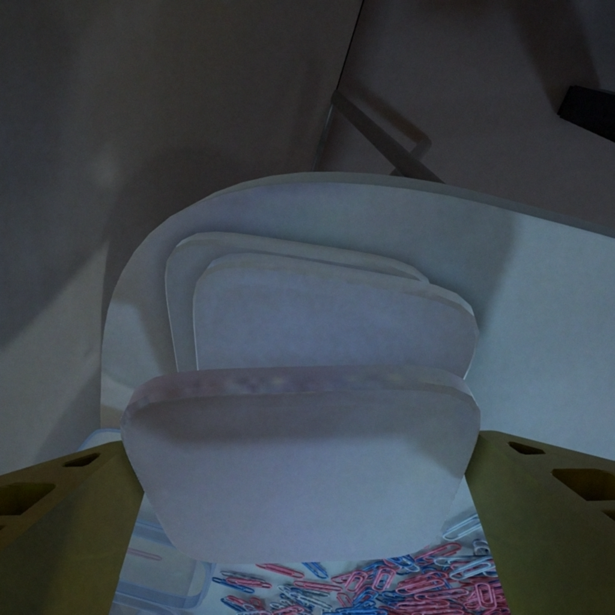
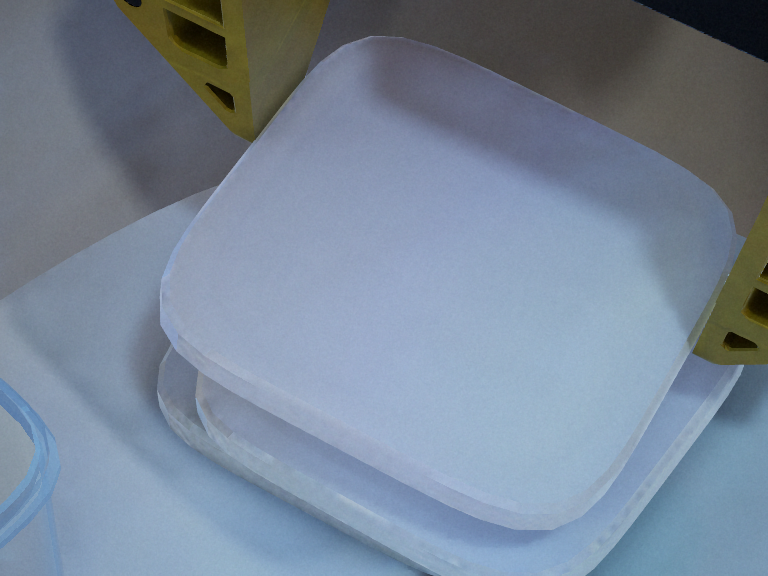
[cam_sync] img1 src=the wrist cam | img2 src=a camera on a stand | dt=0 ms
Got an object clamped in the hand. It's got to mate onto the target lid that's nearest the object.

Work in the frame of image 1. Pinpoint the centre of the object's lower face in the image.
(303, 474)

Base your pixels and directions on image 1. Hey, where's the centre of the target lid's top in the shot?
(319, 387)

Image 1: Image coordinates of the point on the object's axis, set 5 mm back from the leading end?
(303, 493)

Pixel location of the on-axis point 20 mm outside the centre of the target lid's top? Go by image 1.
(310, 443)

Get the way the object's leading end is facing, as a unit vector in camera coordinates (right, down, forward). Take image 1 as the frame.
[-0.02, -0.58, 0.81]

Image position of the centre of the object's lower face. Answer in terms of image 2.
(452, 275)

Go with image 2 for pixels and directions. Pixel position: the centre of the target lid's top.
(476, 347)

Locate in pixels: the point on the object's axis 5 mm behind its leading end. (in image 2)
(457, 257)

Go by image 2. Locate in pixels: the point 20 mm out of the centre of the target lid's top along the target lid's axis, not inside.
(476, 271)

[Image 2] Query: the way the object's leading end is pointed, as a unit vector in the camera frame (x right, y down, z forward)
[-0.13, 0.59, 0.80]

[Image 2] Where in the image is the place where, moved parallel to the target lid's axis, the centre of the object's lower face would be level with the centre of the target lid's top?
(453, 372)

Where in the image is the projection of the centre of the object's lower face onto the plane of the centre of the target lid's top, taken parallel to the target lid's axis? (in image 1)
(316, 402)

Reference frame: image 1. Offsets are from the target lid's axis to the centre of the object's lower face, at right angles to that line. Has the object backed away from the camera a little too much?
Yes

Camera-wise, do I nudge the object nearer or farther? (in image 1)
nearer

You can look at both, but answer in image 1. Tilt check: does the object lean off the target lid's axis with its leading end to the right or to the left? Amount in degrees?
left, 10.2 degrees

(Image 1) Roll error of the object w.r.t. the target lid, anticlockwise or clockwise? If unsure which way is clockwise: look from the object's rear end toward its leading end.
anticlockwise

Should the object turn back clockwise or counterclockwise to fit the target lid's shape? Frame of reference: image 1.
clockwise
